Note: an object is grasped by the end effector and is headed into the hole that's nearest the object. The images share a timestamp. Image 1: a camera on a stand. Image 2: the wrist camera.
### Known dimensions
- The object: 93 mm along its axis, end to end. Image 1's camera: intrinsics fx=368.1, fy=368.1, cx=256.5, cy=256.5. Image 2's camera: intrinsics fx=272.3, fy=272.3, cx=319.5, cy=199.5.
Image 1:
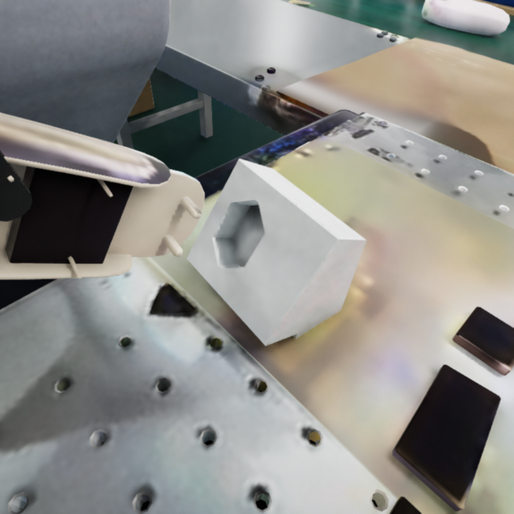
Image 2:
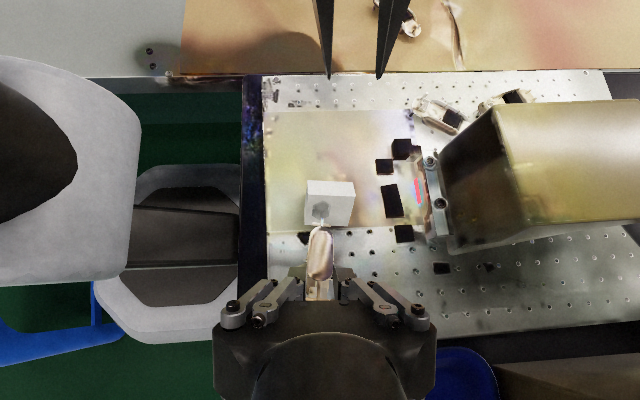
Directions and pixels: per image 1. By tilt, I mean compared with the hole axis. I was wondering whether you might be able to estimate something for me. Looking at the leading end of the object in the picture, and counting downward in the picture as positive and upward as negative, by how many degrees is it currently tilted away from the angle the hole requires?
+2.3°
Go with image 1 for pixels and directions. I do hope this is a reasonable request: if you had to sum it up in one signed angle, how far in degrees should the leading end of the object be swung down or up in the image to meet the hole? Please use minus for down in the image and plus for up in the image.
+2.3°
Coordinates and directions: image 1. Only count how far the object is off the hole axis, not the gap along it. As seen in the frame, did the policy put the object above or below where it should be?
Above
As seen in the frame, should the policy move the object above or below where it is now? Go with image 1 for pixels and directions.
Below
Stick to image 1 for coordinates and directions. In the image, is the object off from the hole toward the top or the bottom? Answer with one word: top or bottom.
top
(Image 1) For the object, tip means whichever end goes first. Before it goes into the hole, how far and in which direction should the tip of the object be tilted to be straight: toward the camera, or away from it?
5.3° away from the camera
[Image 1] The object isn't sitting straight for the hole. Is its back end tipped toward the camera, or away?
Away
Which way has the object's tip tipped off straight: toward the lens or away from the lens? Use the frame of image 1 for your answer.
Toward the lens, by 5.3°.
